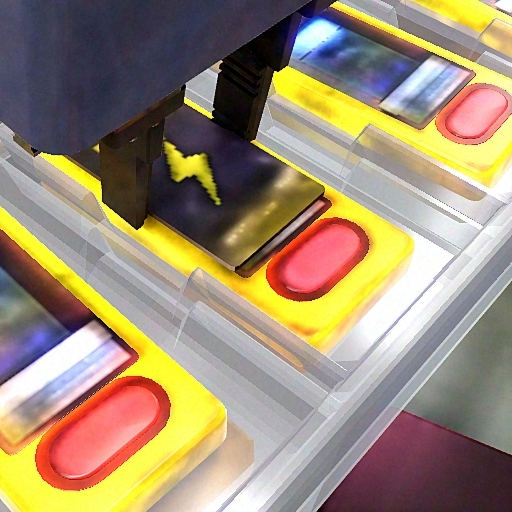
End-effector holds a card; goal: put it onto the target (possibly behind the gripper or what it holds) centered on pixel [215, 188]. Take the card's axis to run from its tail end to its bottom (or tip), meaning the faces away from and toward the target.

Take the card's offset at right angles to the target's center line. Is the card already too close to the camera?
No
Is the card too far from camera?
Yes
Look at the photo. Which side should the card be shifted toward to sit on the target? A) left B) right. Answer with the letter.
B
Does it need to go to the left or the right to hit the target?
right
